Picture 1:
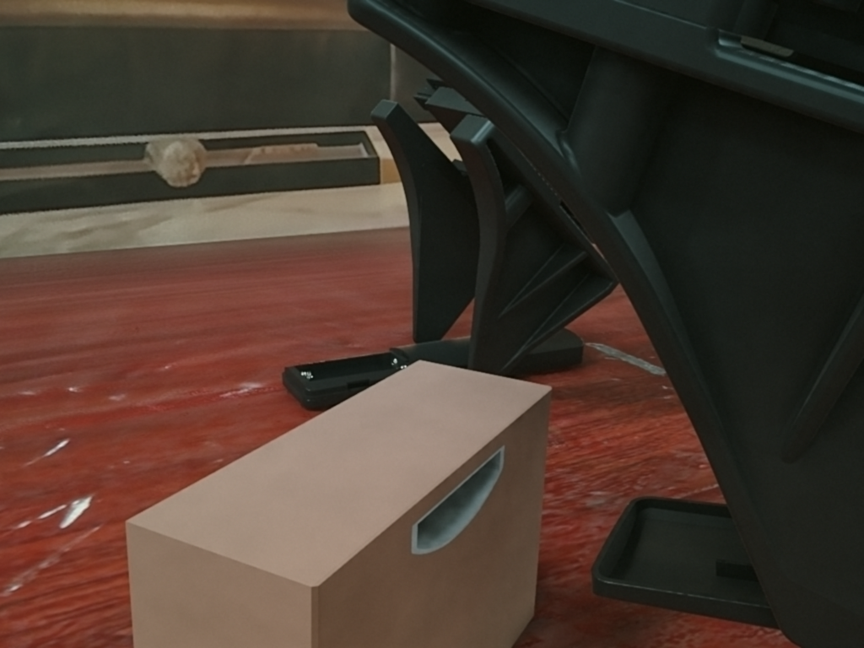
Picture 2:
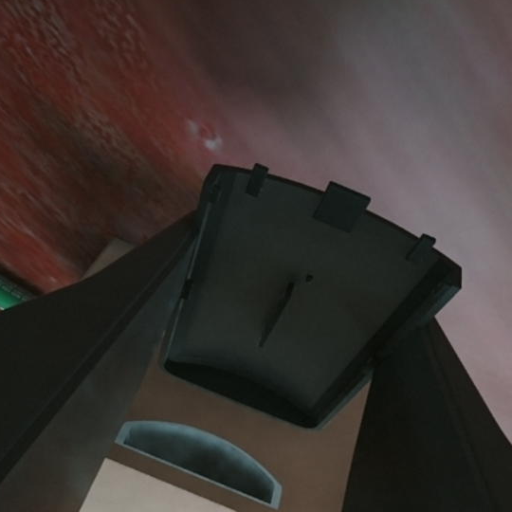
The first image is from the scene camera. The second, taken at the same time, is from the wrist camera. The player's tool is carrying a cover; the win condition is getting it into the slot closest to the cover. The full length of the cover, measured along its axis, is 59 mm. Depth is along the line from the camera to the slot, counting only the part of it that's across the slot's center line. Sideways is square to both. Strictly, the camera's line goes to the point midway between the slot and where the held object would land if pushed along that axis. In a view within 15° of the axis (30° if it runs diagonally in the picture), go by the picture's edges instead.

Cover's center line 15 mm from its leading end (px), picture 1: [692, 561]

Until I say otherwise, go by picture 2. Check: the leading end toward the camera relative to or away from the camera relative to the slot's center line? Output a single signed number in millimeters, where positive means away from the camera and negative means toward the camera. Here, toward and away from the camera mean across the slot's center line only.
0

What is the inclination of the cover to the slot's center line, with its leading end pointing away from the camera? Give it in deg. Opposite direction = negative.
7
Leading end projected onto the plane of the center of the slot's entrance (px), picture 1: [462, 508]
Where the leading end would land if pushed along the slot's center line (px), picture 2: [204, 452]
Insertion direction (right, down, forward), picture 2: [-0.34, 0.70, 0.63]
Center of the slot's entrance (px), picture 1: [461, 506]
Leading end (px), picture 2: [241, 388]
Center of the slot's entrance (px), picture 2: [204, 454]

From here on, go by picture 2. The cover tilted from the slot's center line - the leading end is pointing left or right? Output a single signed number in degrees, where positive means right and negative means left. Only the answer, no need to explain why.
0
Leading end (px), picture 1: [610, 549]
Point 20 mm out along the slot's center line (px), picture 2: [226, 416]

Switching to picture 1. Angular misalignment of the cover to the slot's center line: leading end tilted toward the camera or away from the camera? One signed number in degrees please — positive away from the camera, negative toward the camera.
2

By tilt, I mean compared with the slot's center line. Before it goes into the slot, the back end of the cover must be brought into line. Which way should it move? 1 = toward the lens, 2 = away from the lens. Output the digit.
2
